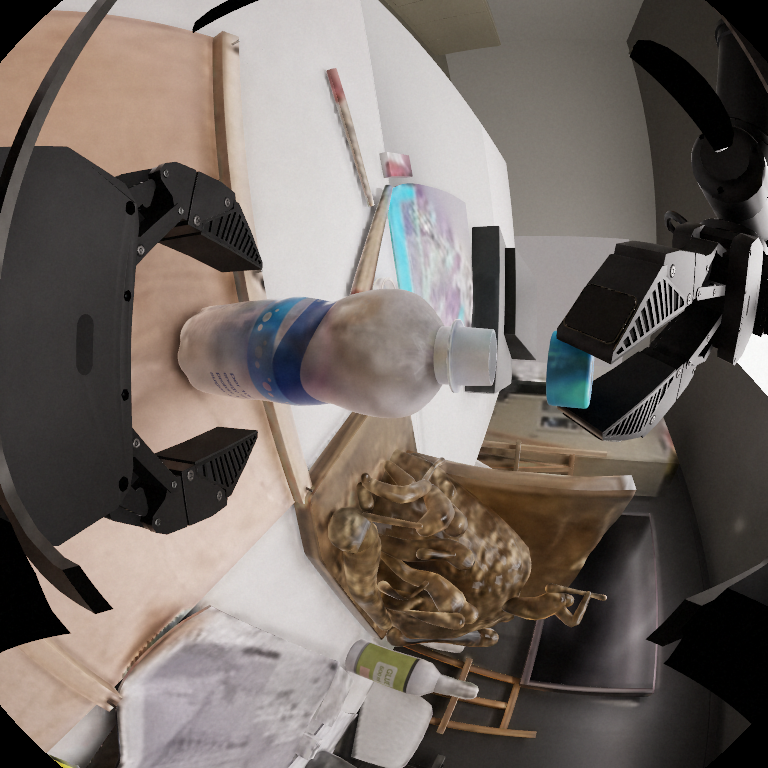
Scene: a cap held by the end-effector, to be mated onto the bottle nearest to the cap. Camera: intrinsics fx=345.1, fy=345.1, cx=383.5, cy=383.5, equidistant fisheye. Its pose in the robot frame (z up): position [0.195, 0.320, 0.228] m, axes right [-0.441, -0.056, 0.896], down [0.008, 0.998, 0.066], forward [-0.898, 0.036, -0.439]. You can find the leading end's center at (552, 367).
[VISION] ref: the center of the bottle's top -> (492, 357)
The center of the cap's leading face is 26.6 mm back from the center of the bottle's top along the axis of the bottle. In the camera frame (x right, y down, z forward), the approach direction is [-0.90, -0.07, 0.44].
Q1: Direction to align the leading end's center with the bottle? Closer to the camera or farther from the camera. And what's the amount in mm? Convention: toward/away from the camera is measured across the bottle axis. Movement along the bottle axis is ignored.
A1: Unclear from this view: somewhere between 2.0 mm closer and 12.0 mm farther. I'd look again from closer, or from another side.
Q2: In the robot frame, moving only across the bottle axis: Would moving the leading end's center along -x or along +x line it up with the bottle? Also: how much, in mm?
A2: Unclear from this view: somewhere between 6.0 mm -x and 6.0 mm +x. A closer look or another angle would help.
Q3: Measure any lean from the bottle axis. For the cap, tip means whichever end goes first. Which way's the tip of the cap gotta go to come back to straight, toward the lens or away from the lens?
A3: Toward
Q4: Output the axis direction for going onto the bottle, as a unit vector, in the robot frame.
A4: [0.00, 0.00, -1.00]
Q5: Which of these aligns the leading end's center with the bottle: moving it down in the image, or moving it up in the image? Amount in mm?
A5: up, 3.0 mm
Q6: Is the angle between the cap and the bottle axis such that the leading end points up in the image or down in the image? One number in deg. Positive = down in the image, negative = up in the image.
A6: -1
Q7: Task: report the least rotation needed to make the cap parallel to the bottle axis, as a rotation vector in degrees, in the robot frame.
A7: [2, -11, 0]
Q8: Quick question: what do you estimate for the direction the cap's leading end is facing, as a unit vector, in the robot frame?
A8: [-0.18, -0.03, -0.98]
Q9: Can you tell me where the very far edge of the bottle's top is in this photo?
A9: (496, 358)
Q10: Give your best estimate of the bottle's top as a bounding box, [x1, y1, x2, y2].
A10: [488, 329, 496, 386]
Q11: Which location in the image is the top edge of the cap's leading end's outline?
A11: (554, 330)
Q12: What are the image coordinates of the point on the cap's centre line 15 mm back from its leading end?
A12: (587, 371)
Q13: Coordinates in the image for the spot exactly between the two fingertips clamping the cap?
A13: (581, 385)
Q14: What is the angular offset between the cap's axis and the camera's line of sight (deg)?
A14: 81 degrees
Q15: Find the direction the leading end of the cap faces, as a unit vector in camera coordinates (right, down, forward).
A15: [-0.80, -0.10, 0.59]
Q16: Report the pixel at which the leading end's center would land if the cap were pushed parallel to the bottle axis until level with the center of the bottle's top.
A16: (491, 364)
